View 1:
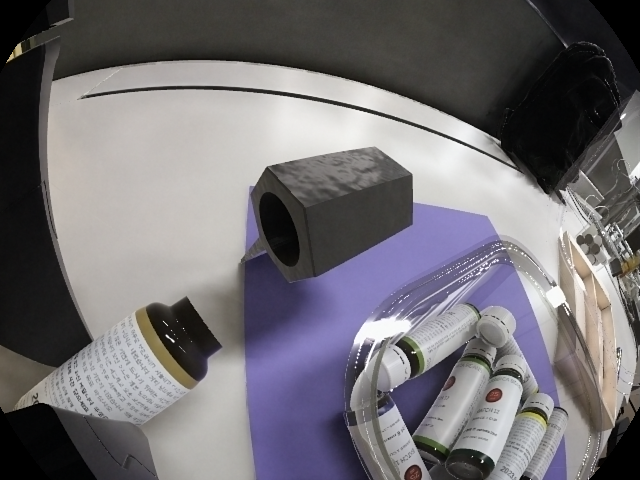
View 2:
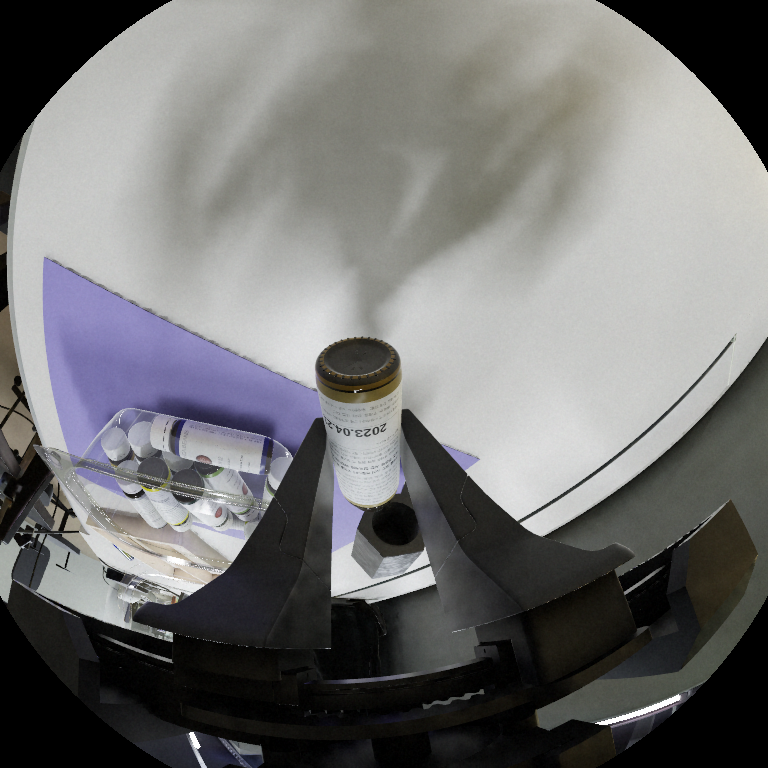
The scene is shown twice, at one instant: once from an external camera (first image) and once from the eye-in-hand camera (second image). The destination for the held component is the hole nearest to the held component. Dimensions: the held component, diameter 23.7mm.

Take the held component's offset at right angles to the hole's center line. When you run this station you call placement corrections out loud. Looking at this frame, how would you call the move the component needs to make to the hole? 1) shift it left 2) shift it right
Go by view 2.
2

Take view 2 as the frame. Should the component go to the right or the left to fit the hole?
It should go to the right.

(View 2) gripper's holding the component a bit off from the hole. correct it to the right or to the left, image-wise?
to the right

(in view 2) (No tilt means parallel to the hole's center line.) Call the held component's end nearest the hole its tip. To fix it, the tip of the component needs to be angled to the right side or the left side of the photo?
It needs to be angled to the left side.

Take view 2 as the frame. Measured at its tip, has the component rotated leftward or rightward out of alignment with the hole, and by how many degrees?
Rightward, 10°

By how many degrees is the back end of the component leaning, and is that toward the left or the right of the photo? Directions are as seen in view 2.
10°, toward the left.

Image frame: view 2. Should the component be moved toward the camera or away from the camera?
away from the camera

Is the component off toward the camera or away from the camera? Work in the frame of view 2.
toward the camera
